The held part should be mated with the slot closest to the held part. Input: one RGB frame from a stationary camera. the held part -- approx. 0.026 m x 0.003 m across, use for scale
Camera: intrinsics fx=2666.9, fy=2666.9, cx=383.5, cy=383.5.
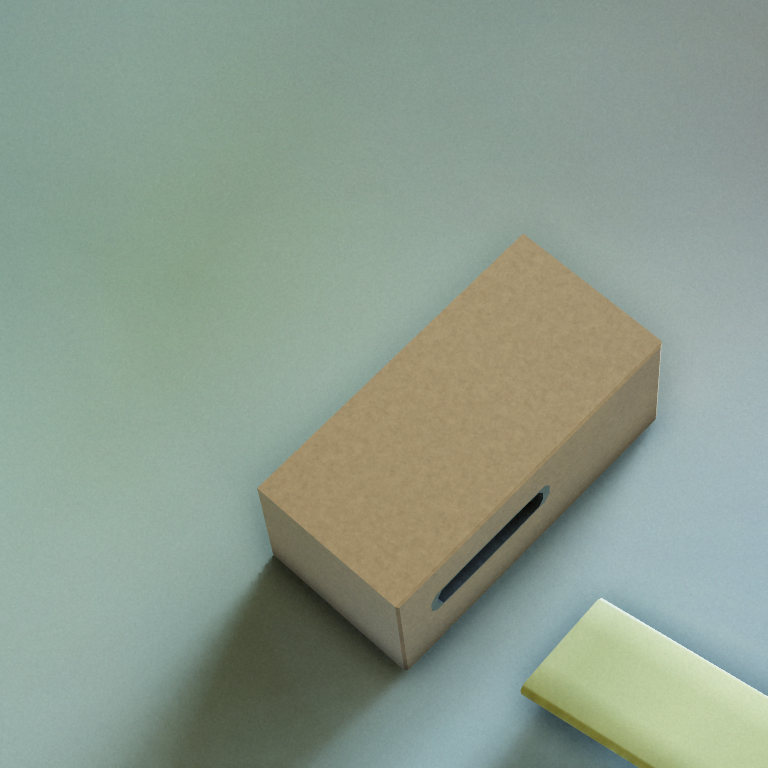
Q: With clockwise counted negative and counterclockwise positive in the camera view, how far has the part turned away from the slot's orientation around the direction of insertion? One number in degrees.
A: -5.3°
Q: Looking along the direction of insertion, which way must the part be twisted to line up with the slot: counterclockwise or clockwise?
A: counterclockwise
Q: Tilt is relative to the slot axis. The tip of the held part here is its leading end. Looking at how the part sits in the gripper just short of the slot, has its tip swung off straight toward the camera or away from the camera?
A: Its tip has swung 9.3° away from the camera.
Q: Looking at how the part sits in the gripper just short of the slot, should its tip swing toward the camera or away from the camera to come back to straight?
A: Its tip should swing 9.3° toward the camera.
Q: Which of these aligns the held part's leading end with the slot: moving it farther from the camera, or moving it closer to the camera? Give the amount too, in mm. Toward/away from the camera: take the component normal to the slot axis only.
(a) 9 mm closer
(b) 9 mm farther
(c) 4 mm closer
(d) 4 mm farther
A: a
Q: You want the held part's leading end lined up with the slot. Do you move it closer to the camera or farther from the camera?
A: closer
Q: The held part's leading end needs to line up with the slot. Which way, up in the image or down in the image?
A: up
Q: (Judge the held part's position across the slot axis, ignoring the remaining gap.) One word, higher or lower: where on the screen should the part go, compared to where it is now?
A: higher
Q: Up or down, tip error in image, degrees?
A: Down 8.1°
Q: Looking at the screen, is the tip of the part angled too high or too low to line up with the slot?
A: Too low
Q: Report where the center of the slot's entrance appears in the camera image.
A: (491, 547)
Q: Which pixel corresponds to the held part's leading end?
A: (561, 645)
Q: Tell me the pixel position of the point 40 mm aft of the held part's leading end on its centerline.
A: (729, 747)
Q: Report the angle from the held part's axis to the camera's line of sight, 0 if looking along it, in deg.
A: 66.7 degrees
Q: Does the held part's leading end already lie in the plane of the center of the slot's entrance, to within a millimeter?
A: no
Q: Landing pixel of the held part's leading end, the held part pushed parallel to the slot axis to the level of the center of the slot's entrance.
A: (482, 578)
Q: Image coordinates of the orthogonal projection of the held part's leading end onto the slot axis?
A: (571, 615)
